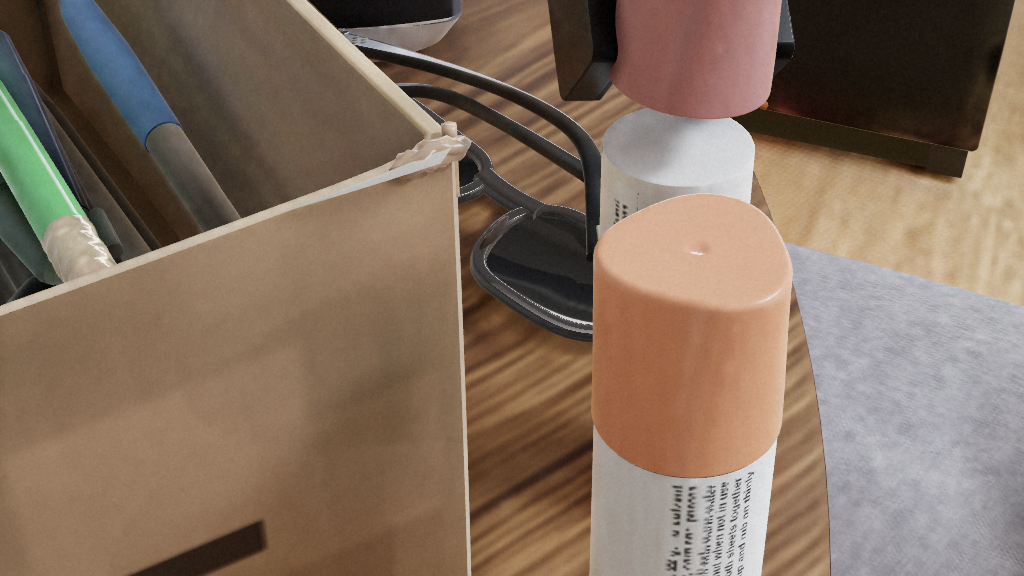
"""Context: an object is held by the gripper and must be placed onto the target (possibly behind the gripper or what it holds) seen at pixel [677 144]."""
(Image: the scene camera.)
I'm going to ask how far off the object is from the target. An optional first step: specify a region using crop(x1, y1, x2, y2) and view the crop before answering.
crop(530, 0, 810, 280)
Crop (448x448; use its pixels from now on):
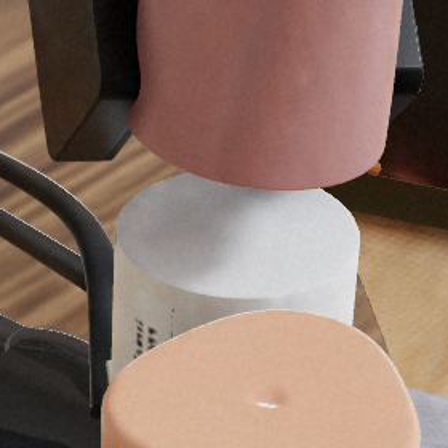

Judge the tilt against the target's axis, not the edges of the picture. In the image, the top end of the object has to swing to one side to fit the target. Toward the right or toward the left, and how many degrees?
Toward the left, 5°

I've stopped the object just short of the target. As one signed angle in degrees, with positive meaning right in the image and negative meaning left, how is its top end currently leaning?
5°

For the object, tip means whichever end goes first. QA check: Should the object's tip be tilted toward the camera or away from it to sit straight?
The tip should be tilted 3° away from the camera.

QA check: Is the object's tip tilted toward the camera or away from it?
The tip is tilted 3° toward the camera.

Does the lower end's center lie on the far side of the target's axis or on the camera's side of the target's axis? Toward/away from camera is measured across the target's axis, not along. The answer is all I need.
camera's side

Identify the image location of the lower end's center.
(254,127)

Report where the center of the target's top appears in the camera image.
(236,230)

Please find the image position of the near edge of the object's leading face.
(251,190)

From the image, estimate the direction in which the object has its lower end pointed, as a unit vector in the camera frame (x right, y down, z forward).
[-0.08, 0.82, 0.57]

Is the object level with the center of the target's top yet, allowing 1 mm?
no

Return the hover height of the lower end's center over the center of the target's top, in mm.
14.3 mm

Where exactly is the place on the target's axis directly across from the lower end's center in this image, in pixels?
(243,116)

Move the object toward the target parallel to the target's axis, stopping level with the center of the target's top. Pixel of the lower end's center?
(247,242)

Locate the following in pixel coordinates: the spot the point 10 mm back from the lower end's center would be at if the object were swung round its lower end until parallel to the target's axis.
(259,43)
